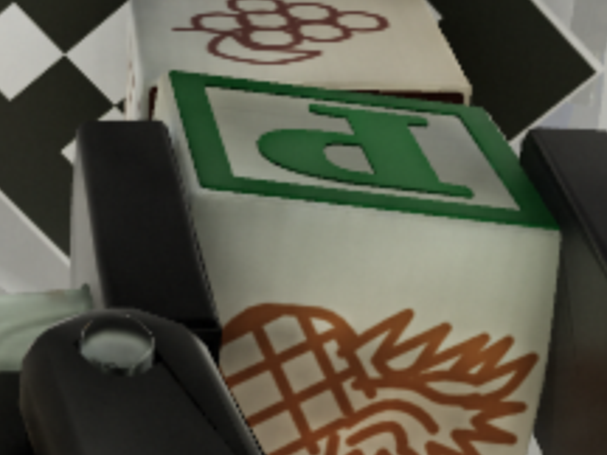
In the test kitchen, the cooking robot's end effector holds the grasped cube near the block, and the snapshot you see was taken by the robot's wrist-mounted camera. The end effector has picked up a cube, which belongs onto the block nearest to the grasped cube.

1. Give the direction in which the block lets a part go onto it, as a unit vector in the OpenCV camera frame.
[0.02, -0.36, 0.93]
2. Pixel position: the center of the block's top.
(297, 233)
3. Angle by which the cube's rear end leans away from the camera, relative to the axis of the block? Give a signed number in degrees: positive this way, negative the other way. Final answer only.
-2
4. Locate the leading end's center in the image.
(296, 239)
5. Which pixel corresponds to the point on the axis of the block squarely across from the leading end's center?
(300, 244)
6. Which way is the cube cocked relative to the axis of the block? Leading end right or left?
Left
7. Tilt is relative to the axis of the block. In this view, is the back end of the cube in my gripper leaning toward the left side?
No
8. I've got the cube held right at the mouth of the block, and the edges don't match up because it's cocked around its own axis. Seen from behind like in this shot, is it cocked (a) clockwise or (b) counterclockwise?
a
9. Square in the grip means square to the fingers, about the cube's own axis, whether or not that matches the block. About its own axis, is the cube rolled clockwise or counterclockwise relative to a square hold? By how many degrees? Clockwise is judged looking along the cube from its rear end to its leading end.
Clockwise, 6°
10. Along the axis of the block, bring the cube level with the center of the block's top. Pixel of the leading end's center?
(293, 228)
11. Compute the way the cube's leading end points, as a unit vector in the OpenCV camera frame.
[-0.01, -0.31, 0.95]
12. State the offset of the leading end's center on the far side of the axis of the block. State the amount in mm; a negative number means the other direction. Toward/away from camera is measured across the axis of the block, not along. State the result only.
-0.6
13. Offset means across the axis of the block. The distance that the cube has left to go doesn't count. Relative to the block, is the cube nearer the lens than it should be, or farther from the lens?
Nearer
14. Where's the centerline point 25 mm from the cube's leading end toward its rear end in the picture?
(342, 361)
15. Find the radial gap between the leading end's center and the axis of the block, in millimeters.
0.6 mm
